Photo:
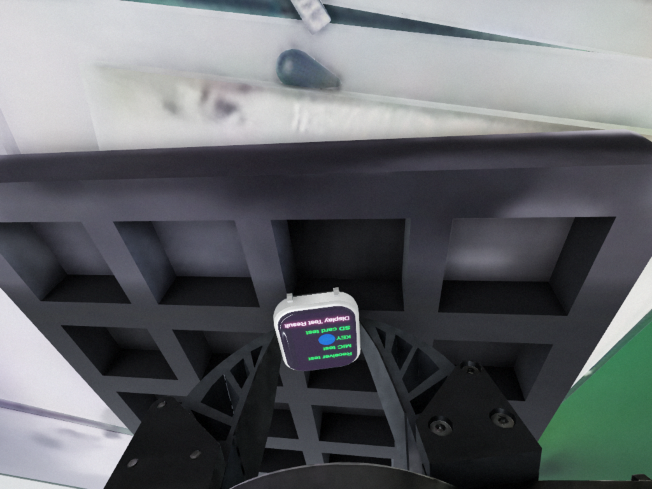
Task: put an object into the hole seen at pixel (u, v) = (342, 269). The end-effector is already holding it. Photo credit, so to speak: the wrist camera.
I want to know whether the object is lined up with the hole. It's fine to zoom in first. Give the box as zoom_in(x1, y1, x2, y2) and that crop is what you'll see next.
zoom_in(170, 140, 460, 430)
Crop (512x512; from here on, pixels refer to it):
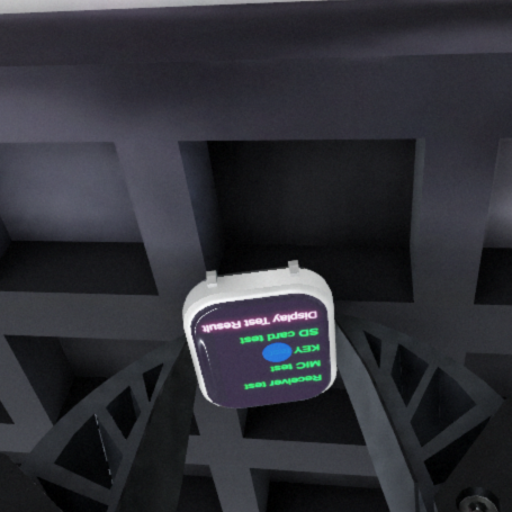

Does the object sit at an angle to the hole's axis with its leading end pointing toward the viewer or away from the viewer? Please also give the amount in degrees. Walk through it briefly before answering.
Leading end at (261, 321)
10 mm back along its center line: (264, 351)
If it were straight, that would be at (256, 352)
The difference has a component of 1.2 px toward the viewer
At about 2.42 px/mm, that's 1.2 / 2.42 = 0.5 mm
Its tail end leans asin(0.5 / 10) = 3° that way, so its leading end points away from the viewer
Answer: away, 3°

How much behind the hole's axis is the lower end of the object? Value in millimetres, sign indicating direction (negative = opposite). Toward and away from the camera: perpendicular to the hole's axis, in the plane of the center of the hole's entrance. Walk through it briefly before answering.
Leading end at (261, 321), hole at (305, 228)
Gap along the axis ≈ 9.1 mm
Pushed straight in, it lands at (265, 295)
Its miss has a component of 72.7 px away from the viewer
Scale that way ≈ 2.67 px/mm
Offset = 72.7 / 2.67 = 27.2 mm
Answer: 27.2

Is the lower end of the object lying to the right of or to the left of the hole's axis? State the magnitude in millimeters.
left, 7.7 mm

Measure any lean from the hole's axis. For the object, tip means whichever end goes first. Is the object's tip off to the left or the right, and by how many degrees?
The left, 12°

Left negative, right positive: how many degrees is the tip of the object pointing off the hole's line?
-12°
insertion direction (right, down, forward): [0.11, -0.61, 0.78]
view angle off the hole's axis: 42°
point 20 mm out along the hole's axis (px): (298, 287)
